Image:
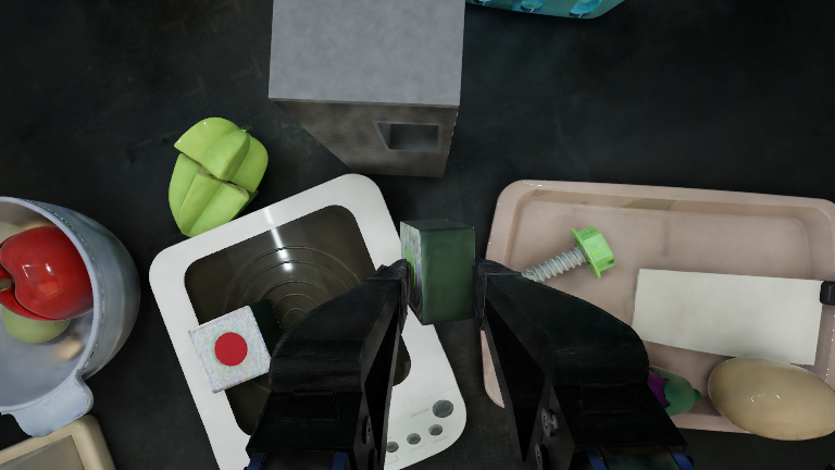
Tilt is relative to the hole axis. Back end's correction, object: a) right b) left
b
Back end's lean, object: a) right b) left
a
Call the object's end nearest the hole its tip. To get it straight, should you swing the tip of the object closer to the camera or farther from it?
farther
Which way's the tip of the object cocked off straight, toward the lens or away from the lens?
Toward
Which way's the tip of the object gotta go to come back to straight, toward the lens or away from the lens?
Away
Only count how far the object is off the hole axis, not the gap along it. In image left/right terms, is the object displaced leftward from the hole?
No
